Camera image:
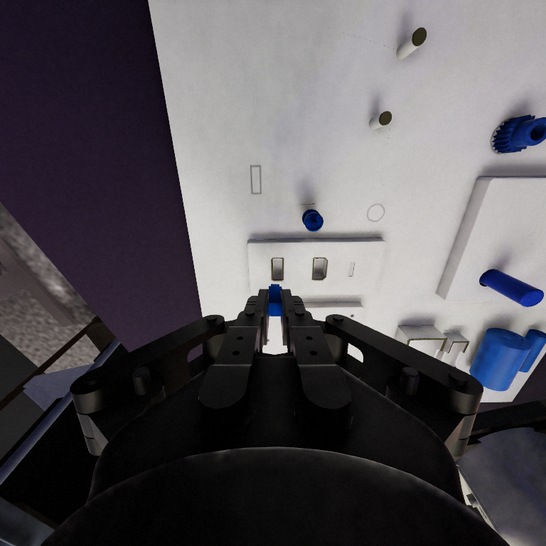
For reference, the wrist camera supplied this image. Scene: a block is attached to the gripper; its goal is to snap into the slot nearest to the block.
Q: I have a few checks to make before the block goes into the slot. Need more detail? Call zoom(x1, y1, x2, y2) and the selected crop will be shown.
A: zoom(220, 230, 330, 340)
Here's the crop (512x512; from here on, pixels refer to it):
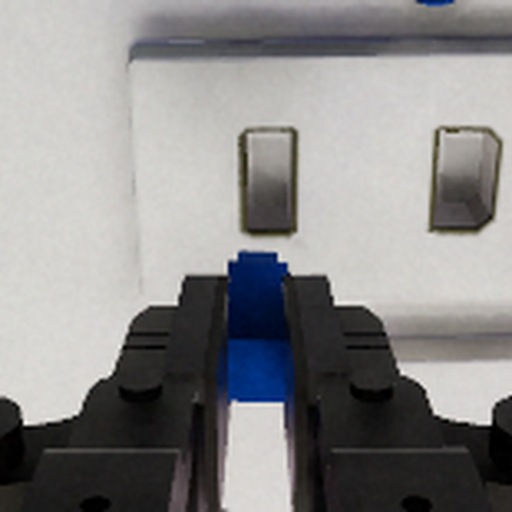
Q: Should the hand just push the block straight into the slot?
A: No. Tilt the block's rear end 8.8° further from the camera, pivoting on its leading end. Move the block 3.4 mm to the right and 7.6 mm nearer to the camera. Then slide it straight in.
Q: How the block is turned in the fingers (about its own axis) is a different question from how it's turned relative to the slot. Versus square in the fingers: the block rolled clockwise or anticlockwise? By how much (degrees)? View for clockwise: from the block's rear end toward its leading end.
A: 0.4° anticlockwise
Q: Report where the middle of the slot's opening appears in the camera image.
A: (269, 183)
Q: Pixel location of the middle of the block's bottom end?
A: (258, 301)
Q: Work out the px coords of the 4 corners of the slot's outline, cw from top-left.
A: (245, 133), (292, 132), (291, 231), (247, 231)
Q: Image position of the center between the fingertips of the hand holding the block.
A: (256, 353)
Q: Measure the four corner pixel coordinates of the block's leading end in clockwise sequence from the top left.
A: (237, 250), (277, 249), (277, 351), (239, 351)
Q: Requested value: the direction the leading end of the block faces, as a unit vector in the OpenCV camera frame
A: [0.00, -0.28, 0.96]
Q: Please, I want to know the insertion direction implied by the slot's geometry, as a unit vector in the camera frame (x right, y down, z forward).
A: [-0.02, -0.43, 0.90]
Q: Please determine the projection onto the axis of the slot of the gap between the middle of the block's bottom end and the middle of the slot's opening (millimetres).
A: 29.8
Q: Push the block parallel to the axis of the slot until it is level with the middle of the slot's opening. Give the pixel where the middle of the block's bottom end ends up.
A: (254, 220)
